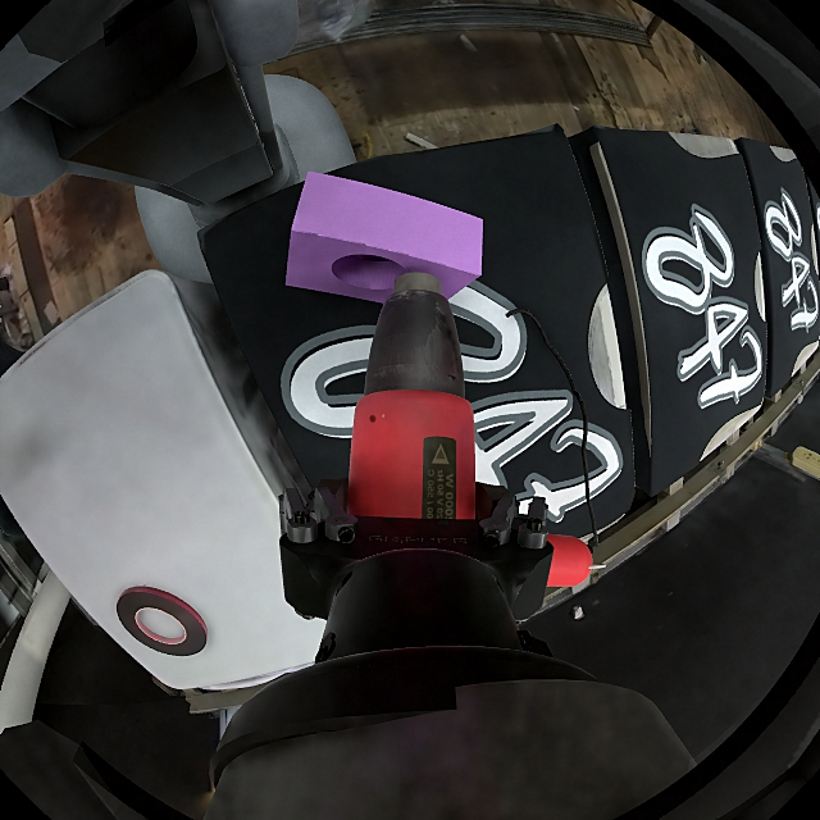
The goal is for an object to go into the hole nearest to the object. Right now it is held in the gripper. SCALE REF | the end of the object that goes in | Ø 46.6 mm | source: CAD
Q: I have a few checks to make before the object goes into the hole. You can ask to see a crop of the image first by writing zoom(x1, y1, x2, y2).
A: zoom(200, 190, 540, 530)
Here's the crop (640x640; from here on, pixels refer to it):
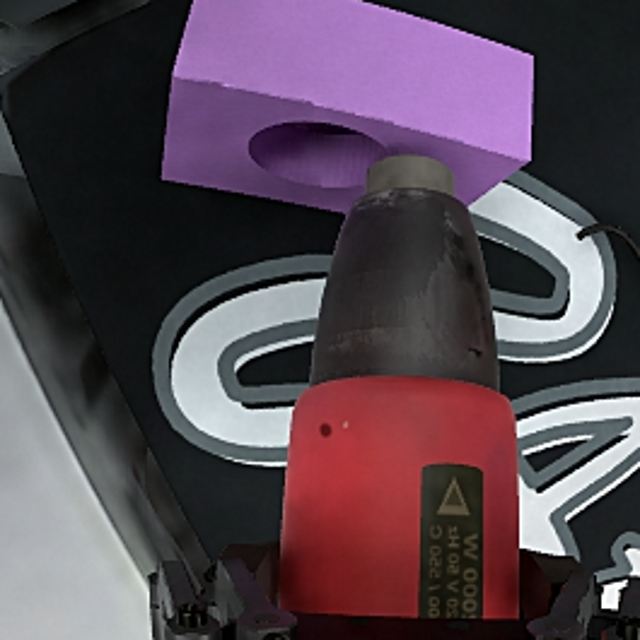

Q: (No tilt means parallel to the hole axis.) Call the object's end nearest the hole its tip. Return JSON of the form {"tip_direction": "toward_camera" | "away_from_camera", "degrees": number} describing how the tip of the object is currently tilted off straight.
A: {"tip_direction": "away_from_camera", "degrees": 5}

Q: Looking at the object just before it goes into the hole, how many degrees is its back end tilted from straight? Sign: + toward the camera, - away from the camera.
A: +5°

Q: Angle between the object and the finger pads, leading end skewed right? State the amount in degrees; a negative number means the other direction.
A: 0
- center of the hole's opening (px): (319, 157)
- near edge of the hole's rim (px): (319, 122)

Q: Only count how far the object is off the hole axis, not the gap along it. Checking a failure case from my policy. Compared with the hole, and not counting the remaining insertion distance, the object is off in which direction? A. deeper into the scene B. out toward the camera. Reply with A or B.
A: B

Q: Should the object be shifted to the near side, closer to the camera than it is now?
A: No
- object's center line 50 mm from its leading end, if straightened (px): (396, 310)
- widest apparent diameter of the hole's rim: 146 px
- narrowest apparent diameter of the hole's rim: 63 px
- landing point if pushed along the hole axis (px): (411, 163)

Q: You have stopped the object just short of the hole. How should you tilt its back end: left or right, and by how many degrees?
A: Left, 3°

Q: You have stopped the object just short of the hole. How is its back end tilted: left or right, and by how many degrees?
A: Right, 3°
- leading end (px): (410, 176)
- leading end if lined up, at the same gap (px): (317, 170)
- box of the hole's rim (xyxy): [248, 121, 392, 187]

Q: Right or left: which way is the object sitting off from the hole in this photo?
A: right
